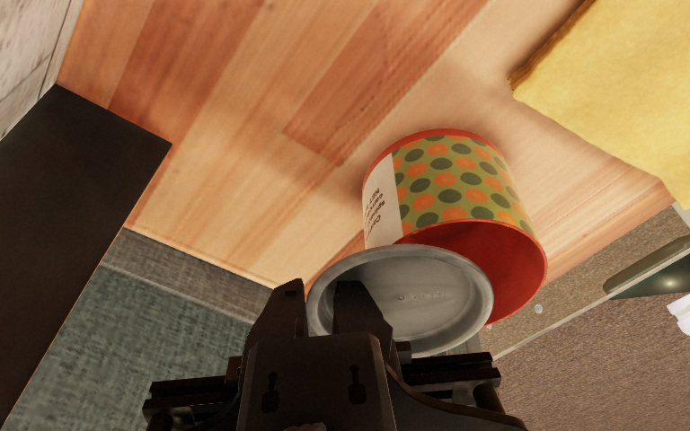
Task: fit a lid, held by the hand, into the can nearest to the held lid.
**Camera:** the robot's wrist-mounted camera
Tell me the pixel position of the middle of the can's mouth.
[456, 283]

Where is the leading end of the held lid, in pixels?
[397, 296]

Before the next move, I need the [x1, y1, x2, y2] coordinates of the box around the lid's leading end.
[321, 243, 474, 339]

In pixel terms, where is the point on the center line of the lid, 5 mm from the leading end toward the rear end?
[398, 307]

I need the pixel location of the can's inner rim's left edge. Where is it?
[371, 295]

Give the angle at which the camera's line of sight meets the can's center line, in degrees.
52 deg

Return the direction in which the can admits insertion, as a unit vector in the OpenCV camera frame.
[-0.01, -0.68, 0.73]

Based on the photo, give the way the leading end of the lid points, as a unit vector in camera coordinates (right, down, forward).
[0.00, -0.68, 0.73]

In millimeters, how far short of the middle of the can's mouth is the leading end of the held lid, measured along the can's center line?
1.0 mm

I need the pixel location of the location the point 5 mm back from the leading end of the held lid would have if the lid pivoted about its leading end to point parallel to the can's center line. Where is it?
[398, 307]

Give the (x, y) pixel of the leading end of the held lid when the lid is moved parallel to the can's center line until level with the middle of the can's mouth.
[397, 294]

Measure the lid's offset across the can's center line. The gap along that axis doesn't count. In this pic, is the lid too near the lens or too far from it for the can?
Too far

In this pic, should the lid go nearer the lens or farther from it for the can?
Nearer
